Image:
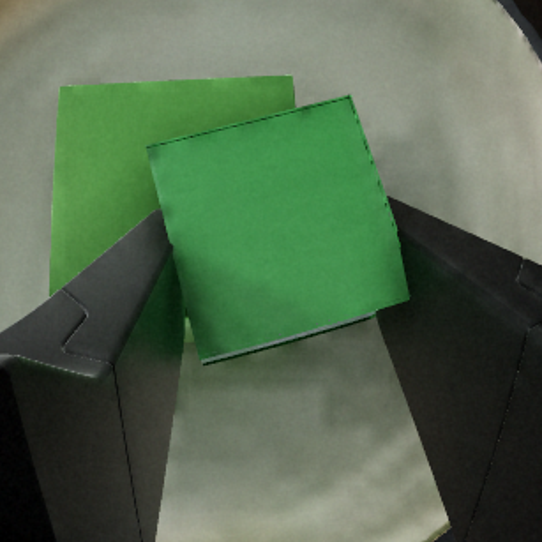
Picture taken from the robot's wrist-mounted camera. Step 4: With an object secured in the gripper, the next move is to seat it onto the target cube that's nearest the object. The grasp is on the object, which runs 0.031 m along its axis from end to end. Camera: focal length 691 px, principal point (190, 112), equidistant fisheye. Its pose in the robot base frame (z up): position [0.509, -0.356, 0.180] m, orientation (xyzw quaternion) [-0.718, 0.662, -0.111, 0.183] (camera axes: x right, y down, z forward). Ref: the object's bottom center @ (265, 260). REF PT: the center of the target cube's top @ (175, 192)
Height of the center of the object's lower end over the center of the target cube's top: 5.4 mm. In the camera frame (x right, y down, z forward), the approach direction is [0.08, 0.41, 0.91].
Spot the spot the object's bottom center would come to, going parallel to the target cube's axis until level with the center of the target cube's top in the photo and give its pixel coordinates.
(265, 266)

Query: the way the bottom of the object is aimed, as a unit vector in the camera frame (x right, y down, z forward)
[0.03, 0.38, 0.92]

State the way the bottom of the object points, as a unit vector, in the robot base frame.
[0.02, 0.05, -1.00]

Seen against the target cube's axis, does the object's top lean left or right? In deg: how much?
right, 3°

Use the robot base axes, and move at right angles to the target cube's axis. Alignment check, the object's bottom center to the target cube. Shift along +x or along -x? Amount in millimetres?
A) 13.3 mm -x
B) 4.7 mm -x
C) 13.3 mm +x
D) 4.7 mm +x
C

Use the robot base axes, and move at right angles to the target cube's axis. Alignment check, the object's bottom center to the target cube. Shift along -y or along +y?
+y

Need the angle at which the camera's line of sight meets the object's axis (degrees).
11°

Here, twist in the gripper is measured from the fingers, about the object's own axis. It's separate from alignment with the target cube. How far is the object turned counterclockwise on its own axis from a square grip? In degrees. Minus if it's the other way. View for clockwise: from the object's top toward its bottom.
12

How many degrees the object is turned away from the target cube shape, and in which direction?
13° counterclockwise

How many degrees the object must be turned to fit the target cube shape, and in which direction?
13° clockwise

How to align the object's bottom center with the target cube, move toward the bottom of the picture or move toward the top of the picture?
up

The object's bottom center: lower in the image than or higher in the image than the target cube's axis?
lower

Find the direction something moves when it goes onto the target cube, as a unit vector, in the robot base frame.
[0.00, 0.00, -1.00]

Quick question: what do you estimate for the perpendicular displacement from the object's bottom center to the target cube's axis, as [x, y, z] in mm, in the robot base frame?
[13.3, 18.4, 0.0]

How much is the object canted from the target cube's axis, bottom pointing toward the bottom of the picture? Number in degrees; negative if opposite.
-2

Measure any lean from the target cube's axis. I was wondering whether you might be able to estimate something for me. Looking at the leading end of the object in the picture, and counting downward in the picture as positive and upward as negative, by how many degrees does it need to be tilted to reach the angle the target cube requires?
+2°

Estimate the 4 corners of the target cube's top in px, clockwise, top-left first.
(59, 84), (293, 73), (310, 314), (45, 319)

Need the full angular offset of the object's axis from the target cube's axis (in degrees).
3°
